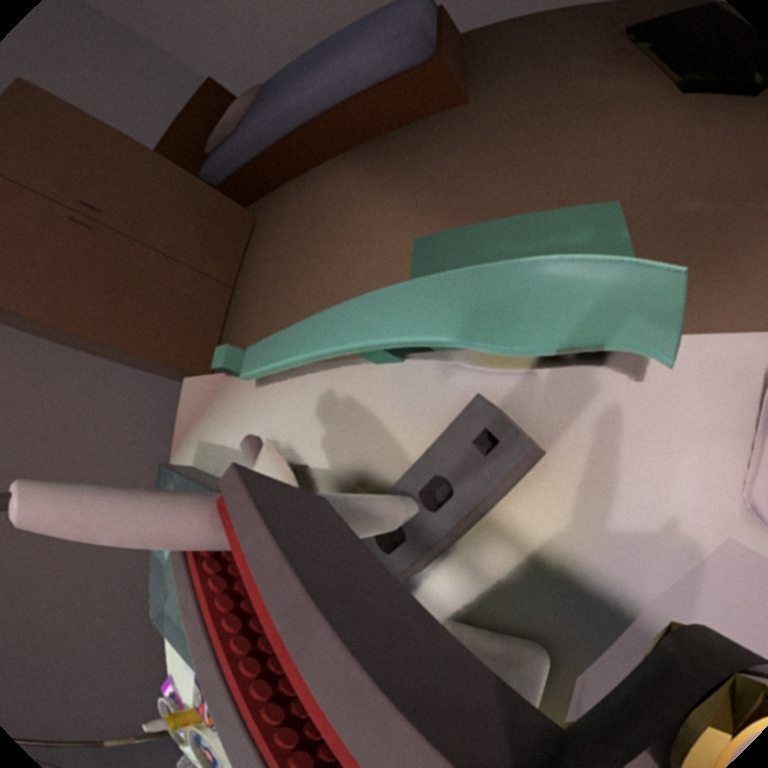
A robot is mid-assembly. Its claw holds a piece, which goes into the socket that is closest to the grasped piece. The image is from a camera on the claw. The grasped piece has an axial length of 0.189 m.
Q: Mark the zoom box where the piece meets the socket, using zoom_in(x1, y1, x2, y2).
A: zoom_in(300, 420, 480, 600)
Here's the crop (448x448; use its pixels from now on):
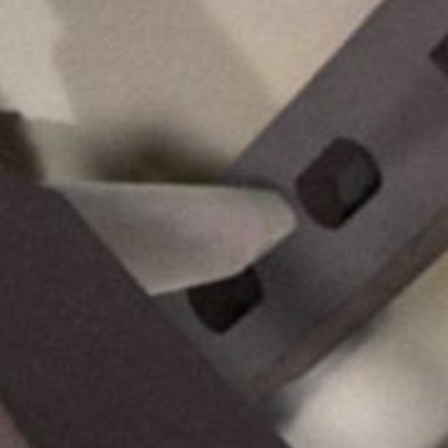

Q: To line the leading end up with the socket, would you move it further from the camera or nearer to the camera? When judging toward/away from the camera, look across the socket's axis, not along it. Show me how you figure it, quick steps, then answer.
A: Leading end at (272, 226), socket at (337, 183)
Gap along the axis ≈ 12.5 mm
Pushed straight in, it lands at (306, 222)
Its miss has a component of 34.6 px further from the camera
Scale that way ≈ 4.98 px/mm
Offset = 34.6 / 4.98 = 6.9 mm
Answer: Nearer

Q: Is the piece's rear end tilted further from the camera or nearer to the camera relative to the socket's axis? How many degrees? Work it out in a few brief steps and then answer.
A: If it were straight, the piece would be seen about 29° from end-on
It's seen about 19° from end-on
Its rear end leans 29 - 19 = 10° nearer to the camera, so its leading end points further from the camera
Answer: Nearer, 10°

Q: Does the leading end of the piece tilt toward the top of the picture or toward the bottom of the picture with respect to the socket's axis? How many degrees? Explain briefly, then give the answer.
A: Leading end at (272, 226)
50 mm back along its center line: (132, 242)
If it were straight, that would be at (74, 244)
The difference has a component of 1.4 px toward the top of the picture
At about 8.09 px/mm, that's 1.4 / 8.09 = 0.2 mm
Its rear end leans asin(0.2 / 50) = 0° that way
Answer: 0°

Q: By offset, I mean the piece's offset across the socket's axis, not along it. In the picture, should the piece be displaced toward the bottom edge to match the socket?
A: No

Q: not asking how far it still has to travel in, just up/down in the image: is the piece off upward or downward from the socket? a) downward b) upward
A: a

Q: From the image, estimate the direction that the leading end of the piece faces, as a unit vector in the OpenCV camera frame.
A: [0.40, 0.29, 0.87]

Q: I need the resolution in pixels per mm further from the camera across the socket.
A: 5.1
